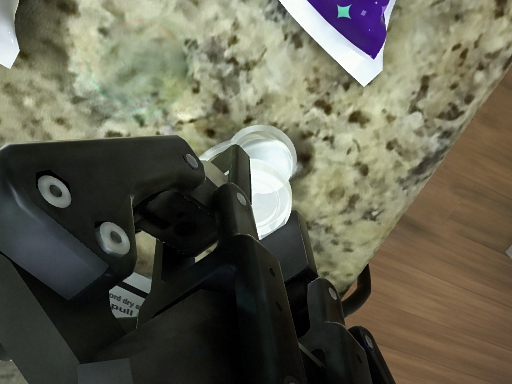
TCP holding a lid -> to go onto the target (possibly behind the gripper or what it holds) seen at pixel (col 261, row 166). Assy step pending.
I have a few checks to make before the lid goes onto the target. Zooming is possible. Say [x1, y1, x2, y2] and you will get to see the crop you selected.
[190, 90, 370, 270]
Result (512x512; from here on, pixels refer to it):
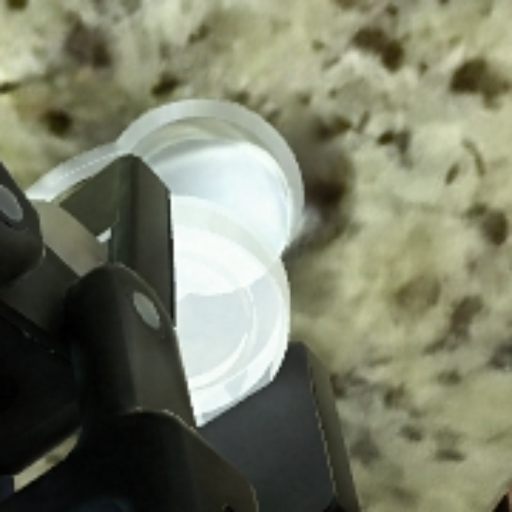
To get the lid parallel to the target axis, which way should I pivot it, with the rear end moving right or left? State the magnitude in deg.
right, 4°
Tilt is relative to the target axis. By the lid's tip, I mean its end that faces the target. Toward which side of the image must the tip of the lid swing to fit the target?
Left
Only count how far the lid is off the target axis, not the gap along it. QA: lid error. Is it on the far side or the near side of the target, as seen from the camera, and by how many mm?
Far side, 1.3 mm
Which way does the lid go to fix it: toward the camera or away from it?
Toward the camera, 1.3 mm.
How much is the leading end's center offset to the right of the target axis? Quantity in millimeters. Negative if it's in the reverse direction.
-6.1
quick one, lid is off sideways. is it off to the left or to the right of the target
to the left
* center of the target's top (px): [204, 218]
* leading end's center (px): [170, 301]
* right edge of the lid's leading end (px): [290, 293]
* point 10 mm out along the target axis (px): [208, 248]
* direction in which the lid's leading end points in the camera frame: [0.02, -0.51, 0.86]
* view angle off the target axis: 25°
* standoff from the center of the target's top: 22.3 mm
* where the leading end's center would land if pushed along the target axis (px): [165, 231]
